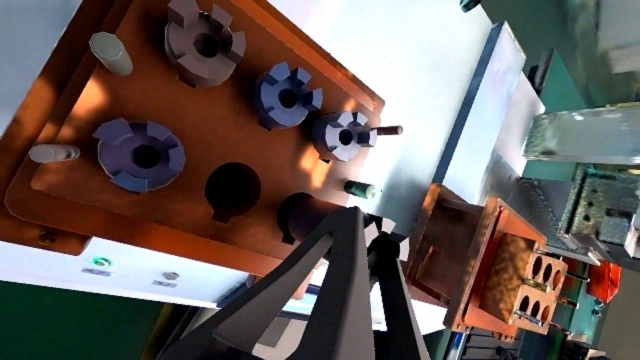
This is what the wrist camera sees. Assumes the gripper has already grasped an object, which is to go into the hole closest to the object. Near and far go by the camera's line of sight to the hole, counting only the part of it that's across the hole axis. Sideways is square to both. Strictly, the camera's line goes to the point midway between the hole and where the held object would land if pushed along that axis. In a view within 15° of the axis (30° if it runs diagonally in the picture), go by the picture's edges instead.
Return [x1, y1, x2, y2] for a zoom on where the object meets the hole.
[230, 130, 420, 320]
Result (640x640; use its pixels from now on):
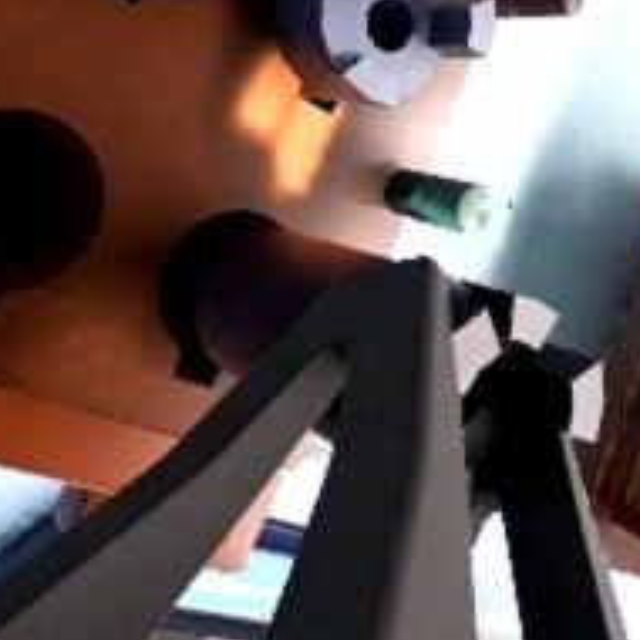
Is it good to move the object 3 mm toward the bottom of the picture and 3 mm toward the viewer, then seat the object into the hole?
Not yet. Swing the object's back end 2 degrees toward the bottom of the picture, pivoting on its leading end. Then make that move, and push it straight in.
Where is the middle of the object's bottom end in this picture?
[266, 304]
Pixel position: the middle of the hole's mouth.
[230, 299]
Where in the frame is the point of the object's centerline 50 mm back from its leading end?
[446, 386]
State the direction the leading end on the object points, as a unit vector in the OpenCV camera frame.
[-0.50, -0.08, 0.86]
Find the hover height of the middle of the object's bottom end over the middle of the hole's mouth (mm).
7 mm
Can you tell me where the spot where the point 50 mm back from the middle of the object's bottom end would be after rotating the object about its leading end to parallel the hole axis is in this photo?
[442, 403]
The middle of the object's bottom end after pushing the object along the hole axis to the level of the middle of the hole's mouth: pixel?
[250, 294]
